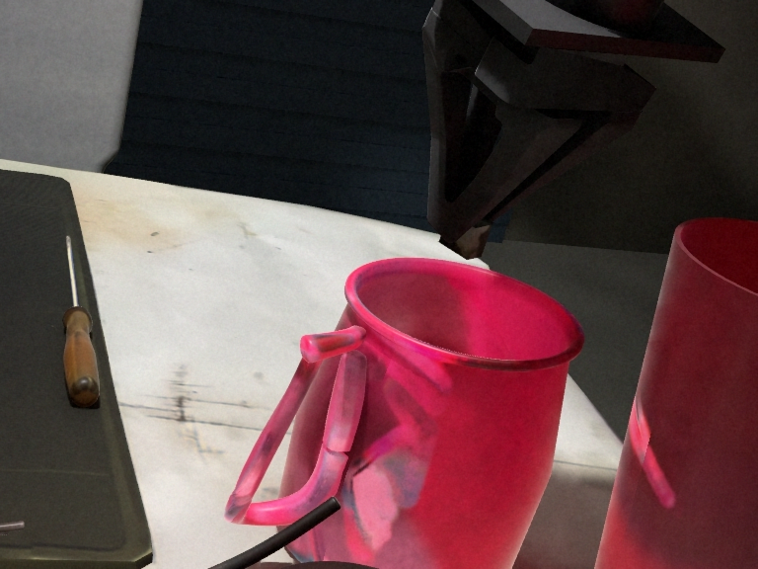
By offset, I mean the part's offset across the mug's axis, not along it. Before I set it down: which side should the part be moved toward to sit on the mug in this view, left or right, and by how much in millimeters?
Right, 7.2 millimeters
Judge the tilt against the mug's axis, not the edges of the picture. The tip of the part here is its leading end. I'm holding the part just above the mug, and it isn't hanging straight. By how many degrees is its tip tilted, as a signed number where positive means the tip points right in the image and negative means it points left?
-3.3°
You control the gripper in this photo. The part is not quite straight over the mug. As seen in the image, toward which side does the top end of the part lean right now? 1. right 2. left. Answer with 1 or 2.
1
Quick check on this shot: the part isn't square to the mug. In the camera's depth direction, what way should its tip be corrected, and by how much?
Toward the camera, 3.0°
